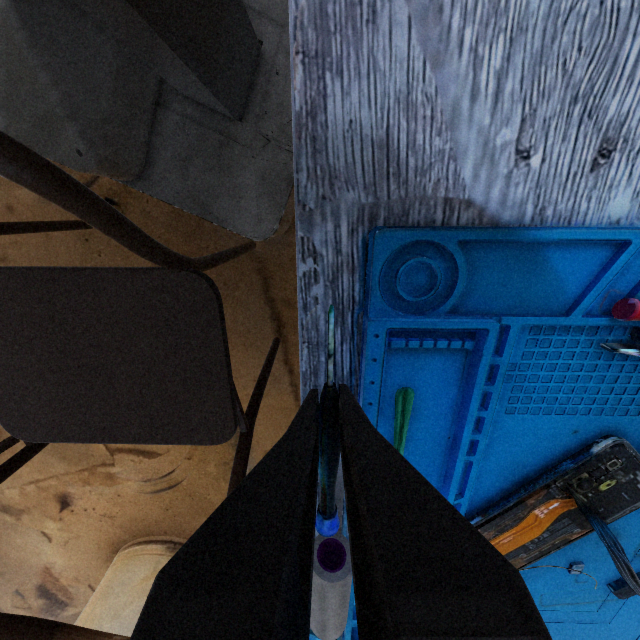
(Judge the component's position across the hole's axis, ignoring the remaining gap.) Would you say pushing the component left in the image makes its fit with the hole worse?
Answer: Yes

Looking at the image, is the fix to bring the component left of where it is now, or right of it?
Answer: The fix is to bring it right.

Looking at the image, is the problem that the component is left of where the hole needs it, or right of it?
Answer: It's left of it.
